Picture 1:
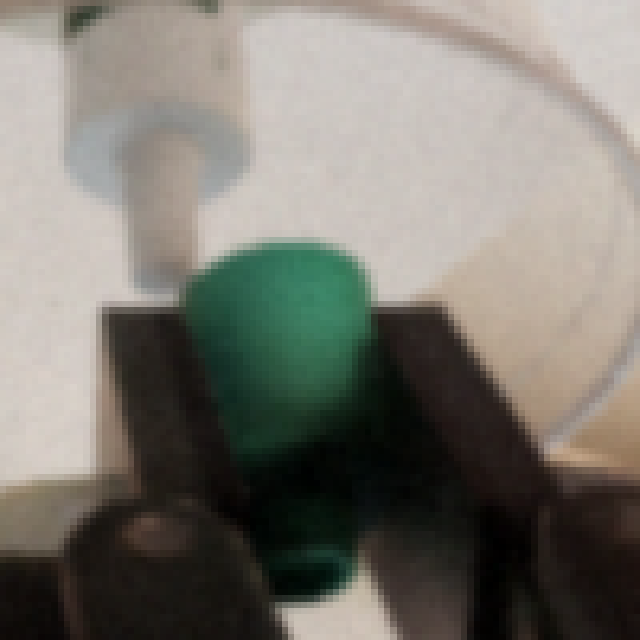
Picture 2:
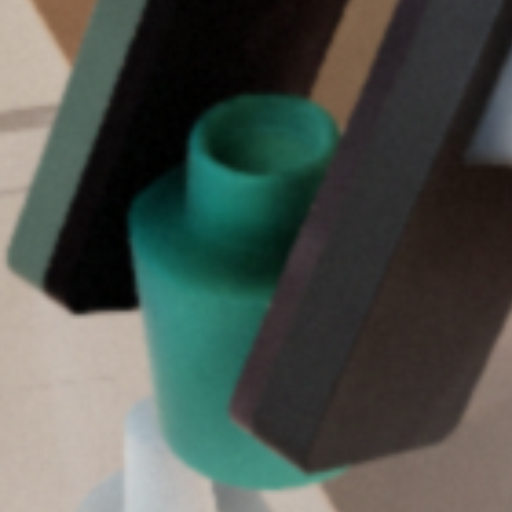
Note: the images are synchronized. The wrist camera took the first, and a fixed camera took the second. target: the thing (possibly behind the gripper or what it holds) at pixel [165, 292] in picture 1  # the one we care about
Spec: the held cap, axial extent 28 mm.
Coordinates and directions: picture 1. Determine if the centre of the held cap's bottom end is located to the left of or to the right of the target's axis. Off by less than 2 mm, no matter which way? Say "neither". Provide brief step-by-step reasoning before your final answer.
Leading end at (270, 296), target at (165, 292)
Gap along the axis ≈ 2.9 mm
Pushed straight on, it lands at (267, 269)
Its miss has a component of 103.9 px to the right
Scale that way ≈ 11.26 px/mm
Offset = 103.9 / 11.26 = 9.2 mm
Final answer: Right

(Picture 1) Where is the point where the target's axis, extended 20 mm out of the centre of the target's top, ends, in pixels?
(176, 485)

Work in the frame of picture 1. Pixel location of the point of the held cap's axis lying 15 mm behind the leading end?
(283, 443)

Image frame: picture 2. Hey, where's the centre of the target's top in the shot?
(160, 407)

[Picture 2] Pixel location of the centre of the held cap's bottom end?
(273, 409)

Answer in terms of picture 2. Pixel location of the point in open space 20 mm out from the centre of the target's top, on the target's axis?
(146, 221)

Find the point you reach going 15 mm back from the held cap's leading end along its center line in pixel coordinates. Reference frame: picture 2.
(268, 267)

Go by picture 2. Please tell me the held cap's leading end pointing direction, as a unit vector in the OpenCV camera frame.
[0.14, 0.76, 0.64]

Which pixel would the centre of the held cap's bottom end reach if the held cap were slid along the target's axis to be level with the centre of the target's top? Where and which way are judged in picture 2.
(274, 435)

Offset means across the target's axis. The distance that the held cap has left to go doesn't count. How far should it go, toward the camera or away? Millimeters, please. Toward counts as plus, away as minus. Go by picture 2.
-3.4 mm

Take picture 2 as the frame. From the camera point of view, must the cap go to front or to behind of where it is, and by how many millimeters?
To behind, 3.4 mm
